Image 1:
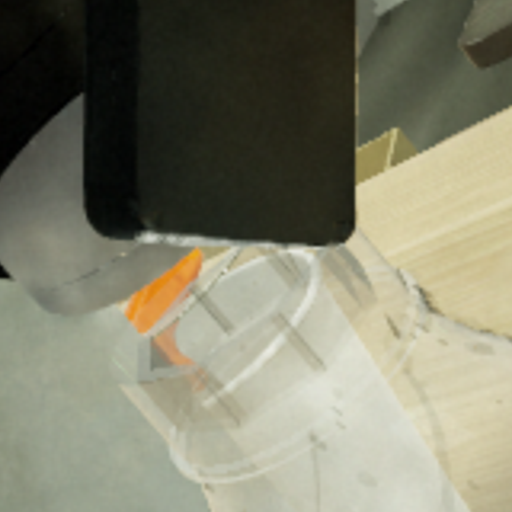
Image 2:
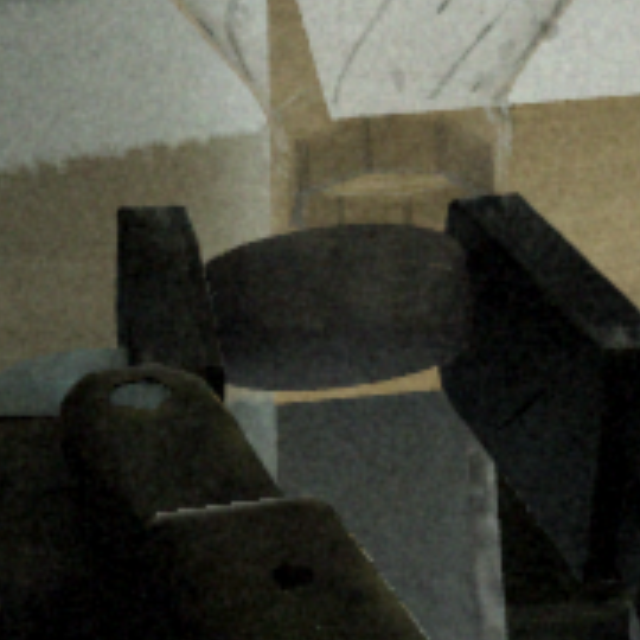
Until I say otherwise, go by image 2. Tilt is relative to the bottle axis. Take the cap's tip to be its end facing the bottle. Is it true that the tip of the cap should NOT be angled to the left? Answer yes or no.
yes

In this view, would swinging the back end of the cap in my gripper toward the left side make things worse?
No

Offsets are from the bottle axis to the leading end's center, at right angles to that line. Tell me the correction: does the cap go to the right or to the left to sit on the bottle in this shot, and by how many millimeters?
To the right, 6.5 millimeters

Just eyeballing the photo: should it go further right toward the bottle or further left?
It should go further right.

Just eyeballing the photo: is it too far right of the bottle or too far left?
It's too far left.

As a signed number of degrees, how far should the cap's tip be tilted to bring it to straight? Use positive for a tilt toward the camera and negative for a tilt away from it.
-7°

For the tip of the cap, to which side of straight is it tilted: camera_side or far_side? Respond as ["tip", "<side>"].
["tip", "camera_side"]

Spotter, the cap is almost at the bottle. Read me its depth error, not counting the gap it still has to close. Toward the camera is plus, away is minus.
+5.5 mm
